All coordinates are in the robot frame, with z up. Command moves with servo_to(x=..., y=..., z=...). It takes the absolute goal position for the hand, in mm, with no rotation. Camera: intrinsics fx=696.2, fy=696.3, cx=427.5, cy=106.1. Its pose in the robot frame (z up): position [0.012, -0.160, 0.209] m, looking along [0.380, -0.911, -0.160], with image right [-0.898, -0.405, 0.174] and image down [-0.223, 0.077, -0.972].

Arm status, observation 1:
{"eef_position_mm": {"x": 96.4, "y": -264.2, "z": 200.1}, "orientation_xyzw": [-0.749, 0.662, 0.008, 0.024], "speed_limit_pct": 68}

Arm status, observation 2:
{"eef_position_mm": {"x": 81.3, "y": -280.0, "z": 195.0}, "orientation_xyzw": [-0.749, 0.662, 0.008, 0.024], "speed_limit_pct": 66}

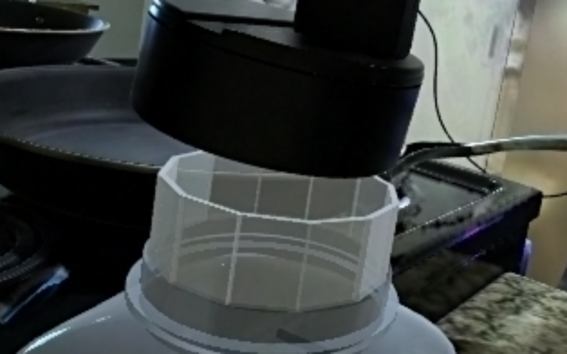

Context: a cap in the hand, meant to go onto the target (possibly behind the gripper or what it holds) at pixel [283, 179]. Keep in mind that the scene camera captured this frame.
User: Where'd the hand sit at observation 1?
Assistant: {"x": 96.4, "y": -264.2, "z": 200.1}
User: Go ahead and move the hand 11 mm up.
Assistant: servo_to(x=81.3, y=-280.0, z=206.0)
